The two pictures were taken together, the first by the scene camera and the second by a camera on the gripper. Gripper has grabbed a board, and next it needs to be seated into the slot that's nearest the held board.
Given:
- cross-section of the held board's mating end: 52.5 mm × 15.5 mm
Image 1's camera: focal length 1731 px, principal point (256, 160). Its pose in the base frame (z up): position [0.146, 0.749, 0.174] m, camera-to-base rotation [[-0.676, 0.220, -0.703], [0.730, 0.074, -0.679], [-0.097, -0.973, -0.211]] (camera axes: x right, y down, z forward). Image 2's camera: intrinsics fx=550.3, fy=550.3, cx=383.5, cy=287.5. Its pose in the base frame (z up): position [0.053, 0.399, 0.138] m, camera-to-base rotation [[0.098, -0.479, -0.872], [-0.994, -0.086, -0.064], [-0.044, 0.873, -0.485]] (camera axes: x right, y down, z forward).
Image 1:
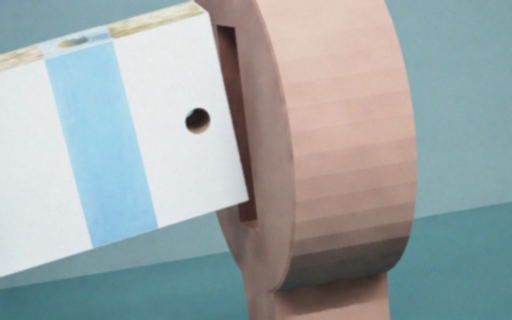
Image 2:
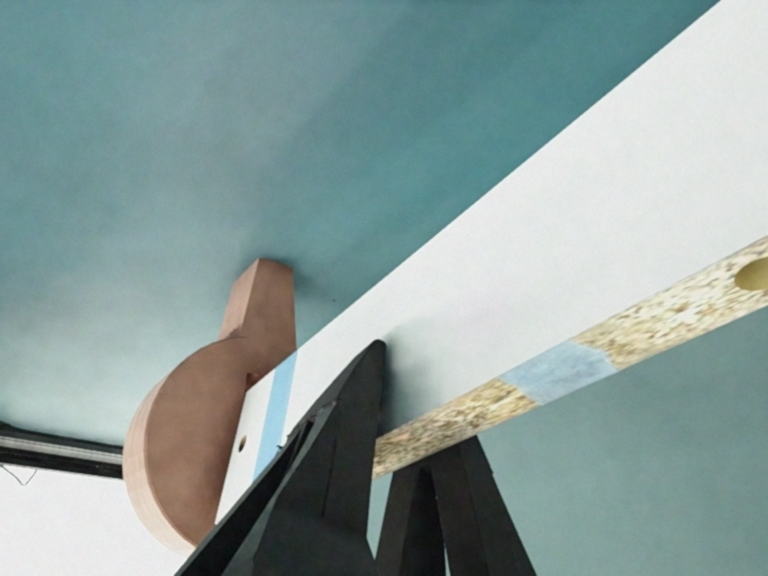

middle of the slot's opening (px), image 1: (237, 127)
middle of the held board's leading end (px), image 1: (220, 100)
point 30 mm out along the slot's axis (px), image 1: (129, 144)
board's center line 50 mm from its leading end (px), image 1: (38, 154)
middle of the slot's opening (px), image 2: (260, 440)
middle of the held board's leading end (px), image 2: (250, 458)
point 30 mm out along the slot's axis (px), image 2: (293, 426)
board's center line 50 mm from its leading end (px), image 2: (316, 415)
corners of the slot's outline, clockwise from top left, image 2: (246, 372), (284, 379), (274, 512), (231, 510)
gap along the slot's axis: 5.2 mm
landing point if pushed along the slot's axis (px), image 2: (244, 460)
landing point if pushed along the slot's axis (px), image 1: (239, 97)

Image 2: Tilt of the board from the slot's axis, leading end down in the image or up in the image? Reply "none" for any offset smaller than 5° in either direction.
down

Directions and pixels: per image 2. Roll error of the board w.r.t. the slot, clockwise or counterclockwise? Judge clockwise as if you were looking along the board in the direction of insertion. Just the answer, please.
clockwise

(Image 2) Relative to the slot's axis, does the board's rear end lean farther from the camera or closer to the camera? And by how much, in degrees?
farther, 5°

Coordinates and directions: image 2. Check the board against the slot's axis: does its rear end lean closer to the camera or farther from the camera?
farther

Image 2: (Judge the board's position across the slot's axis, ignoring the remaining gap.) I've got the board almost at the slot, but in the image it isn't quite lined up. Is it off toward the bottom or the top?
bottom

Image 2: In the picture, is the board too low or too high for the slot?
It's too low in the picture.

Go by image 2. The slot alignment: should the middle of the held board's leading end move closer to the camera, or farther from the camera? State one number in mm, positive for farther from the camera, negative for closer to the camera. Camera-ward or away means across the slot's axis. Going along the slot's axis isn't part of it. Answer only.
+8.9

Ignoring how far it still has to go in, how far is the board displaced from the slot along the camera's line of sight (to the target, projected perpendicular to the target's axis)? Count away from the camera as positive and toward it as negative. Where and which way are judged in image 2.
-8.9 mm
